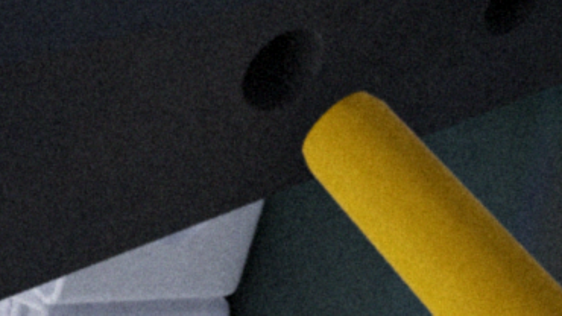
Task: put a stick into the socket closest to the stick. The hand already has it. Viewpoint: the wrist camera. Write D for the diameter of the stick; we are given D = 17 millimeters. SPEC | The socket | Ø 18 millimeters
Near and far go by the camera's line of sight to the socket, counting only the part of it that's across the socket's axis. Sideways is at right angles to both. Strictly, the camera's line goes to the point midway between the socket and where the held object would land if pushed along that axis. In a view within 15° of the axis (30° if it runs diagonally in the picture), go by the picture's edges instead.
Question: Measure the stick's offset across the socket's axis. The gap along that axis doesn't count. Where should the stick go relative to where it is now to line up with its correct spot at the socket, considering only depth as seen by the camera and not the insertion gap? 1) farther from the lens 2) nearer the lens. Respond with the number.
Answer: 2

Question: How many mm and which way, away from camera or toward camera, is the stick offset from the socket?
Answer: 2.4 mm away from the camera.

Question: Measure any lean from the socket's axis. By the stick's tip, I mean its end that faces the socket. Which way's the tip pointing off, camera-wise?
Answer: Toward the camera.
